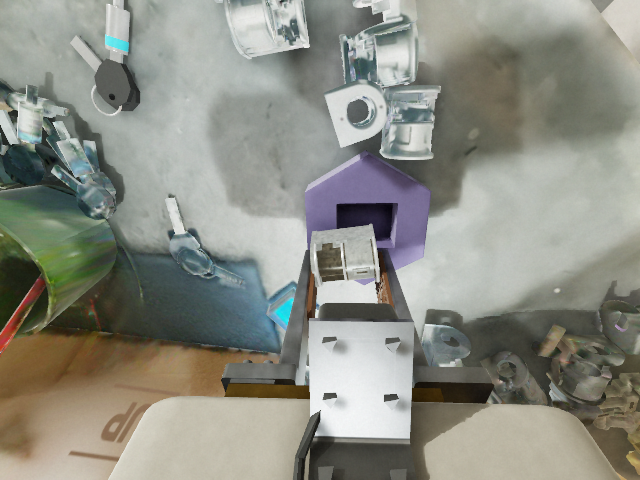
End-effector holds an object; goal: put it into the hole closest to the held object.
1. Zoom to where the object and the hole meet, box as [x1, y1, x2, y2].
[270, 150, 440, 320]
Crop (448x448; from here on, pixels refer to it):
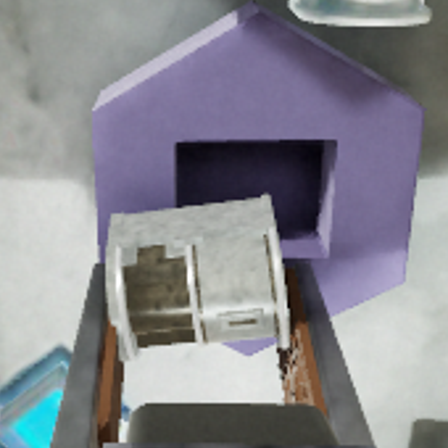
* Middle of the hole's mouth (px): x=253, y=200
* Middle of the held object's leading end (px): x=196, y=254
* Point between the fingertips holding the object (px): x=200, y=309
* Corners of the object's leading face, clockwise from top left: x=110, y=213, x=269, y=194, x=277, y=293, x=131, y=309
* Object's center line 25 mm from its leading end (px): x=199, y=319
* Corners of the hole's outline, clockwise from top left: x=174, y=140, x=337, y=139, x=328, y=258, x=174, y=257
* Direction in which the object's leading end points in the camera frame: [0.05, -0.53, 0.85]
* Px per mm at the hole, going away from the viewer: 3.9
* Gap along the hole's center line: 6 mm
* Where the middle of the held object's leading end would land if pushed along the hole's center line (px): x=196, y=244
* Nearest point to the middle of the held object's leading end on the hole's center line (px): x=255, y=209

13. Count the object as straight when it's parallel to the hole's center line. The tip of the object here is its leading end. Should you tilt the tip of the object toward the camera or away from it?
away

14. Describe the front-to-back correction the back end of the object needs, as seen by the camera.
Leaning toward the camera

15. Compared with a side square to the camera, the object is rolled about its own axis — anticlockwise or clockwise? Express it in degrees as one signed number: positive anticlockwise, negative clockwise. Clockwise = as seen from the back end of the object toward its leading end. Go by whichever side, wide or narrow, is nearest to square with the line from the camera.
5

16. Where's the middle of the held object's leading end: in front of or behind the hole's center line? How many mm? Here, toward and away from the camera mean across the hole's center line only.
Behind, 10 mm

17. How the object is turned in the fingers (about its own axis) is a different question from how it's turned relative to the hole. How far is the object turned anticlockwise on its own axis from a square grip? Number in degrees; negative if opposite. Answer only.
8

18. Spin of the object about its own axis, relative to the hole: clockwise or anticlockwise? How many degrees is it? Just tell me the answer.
Anticlockwise, 8°

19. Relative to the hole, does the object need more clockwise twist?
Yes.
